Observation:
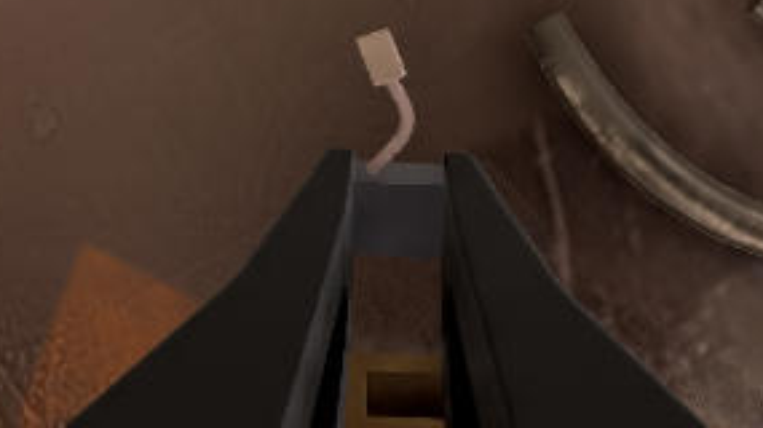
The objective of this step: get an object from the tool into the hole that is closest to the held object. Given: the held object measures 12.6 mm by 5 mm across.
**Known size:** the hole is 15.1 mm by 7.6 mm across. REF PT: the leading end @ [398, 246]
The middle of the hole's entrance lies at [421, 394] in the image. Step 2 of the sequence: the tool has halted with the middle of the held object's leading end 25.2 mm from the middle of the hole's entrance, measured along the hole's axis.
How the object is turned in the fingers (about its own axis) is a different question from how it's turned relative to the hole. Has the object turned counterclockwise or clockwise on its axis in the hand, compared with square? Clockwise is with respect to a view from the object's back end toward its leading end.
Clockwise
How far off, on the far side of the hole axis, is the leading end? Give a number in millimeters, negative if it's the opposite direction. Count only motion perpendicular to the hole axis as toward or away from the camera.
-2
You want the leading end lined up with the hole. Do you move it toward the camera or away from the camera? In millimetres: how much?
Away, 2 mm
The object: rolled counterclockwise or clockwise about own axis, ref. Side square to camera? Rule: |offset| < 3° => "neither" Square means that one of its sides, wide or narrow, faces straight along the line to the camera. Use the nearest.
Clockwise
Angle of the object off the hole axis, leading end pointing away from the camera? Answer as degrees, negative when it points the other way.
-3.9
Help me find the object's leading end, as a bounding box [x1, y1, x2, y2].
[344, 231, 450, 262]
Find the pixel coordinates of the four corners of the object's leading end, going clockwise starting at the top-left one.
[351, 231], [450, 237], [447, 262], [344, 255]
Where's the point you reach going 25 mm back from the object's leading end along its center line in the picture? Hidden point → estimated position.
[395, 56]
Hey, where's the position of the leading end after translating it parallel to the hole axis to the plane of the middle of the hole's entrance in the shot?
[396, 405]
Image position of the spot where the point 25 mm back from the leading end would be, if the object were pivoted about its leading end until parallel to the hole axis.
[399, 62]
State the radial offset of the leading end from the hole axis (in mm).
4 mm
